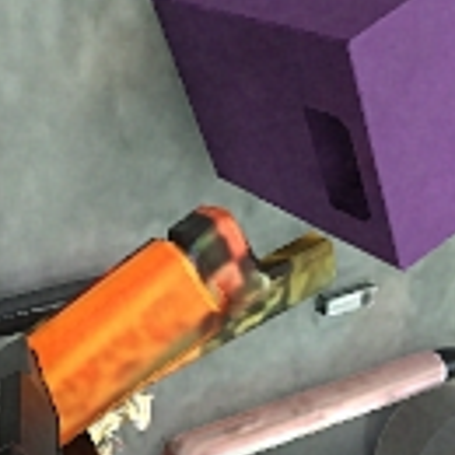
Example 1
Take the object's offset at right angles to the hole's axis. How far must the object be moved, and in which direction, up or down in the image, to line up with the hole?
2 mm up
